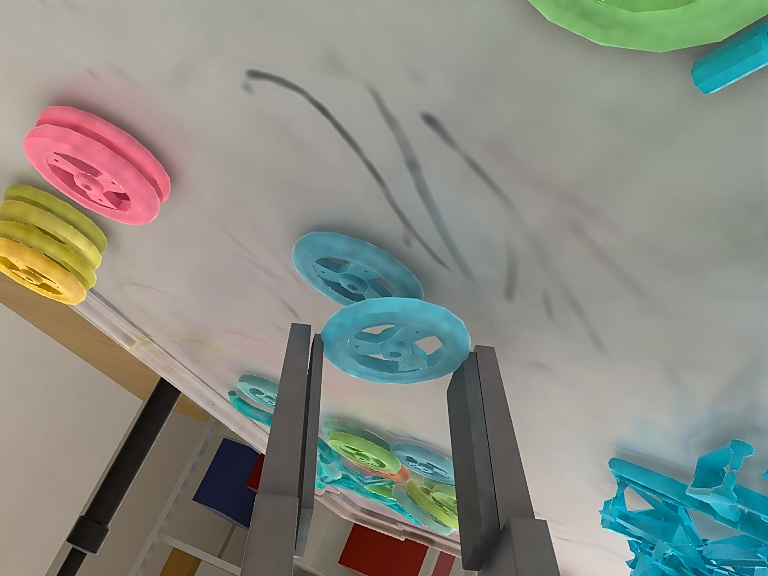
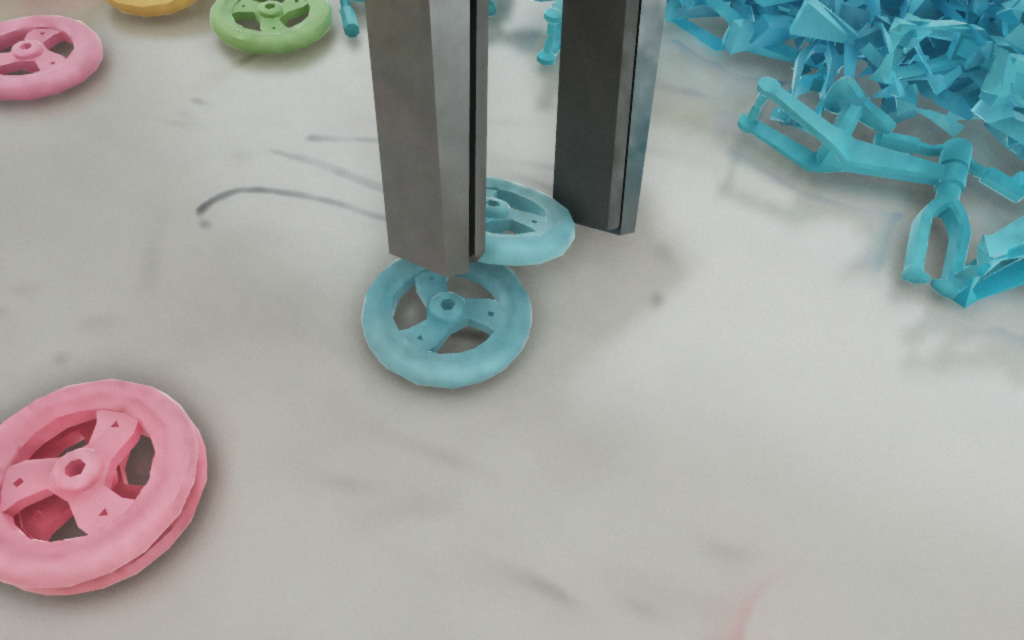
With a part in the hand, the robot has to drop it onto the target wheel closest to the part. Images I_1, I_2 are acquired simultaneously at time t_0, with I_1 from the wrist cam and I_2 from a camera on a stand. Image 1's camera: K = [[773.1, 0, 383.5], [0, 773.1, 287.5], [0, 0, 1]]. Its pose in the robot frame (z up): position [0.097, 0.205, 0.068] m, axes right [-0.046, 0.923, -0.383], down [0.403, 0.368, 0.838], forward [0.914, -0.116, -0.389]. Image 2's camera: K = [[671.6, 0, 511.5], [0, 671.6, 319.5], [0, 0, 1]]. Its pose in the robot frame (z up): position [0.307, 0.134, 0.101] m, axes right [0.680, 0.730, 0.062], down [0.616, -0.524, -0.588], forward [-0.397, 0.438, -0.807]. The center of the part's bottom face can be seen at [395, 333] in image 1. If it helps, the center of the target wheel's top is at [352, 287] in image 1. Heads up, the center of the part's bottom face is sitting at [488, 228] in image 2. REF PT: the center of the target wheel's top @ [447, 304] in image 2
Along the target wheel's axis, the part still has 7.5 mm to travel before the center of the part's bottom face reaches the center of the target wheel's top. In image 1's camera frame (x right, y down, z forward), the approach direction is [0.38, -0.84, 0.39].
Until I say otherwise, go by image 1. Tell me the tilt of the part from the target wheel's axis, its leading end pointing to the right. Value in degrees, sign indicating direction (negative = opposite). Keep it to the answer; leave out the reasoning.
-18
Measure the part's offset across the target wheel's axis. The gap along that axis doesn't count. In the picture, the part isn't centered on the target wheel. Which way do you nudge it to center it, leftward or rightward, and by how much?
Leftward, 12.5 mm
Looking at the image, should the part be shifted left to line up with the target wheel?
Yes
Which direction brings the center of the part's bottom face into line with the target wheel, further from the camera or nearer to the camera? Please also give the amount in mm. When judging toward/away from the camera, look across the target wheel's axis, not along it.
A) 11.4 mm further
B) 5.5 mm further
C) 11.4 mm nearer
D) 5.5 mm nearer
B
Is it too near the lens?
Yes
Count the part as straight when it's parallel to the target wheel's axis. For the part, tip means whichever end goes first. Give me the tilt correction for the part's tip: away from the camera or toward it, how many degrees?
Toward the camera, 13°
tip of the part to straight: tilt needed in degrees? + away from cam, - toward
-13°
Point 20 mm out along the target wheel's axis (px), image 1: [313, 368]
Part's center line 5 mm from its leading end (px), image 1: [395, 354]
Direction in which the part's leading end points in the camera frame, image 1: [0.04, -0.83, 0.56]
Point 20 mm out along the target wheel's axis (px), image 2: [444, 225]
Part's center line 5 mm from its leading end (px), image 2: [493, 203]
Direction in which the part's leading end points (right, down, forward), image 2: [-0.18, 0.83, 0.53]
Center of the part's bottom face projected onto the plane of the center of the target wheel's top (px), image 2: [487, 256]
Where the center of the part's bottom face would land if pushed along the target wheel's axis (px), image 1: [409, 302]
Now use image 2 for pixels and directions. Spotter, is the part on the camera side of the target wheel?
No
